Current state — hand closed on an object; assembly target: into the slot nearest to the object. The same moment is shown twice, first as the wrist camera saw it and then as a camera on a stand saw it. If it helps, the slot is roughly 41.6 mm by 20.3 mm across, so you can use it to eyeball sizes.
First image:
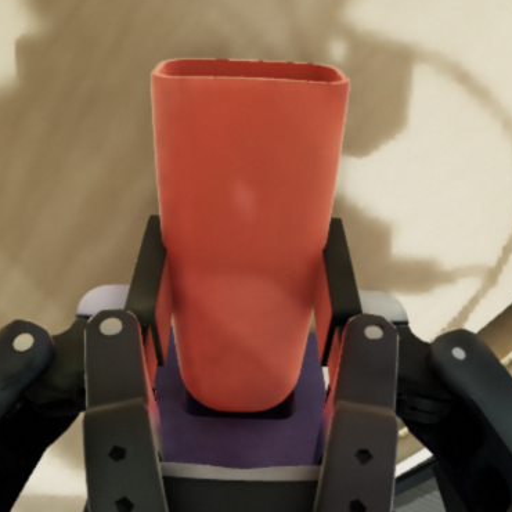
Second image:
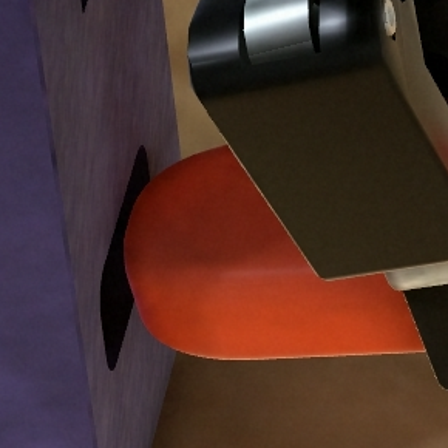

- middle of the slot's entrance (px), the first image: [238, 398]
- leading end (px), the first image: [239, 395]
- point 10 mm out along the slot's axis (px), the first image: [239, 379]
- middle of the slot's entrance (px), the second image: [127, 256]
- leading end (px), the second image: [136, 257]
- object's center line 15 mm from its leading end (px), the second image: [224, 250]
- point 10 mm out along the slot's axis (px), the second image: [187, 258]
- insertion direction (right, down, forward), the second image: [-0.97, -0.04, 0.23]
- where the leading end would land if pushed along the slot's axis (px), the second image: [126, 257]
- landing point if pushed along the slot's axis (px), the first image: [239, 398]

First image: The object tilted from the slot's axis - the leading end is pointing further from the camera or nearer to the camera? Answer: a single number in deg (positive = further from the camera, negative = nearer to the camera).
8.0

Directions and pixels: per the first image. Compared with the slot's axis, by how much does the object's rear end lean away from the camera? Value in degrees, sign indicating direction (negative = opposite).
-8.0

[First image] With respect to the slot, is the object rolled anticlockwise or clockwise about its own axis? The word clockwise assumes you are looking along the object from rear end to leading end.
anticlockwise

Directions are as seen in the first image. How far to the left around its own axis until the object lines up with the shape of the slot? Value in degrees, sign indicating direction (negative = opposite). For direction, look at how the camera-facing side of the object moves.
2.2

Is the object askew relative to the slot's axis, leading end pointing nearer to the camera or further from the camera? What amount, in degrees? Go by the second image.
5.1° further

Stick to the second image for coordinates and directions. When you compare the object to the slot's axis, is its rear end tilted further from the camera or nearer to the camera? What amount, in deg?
5.1° nearer
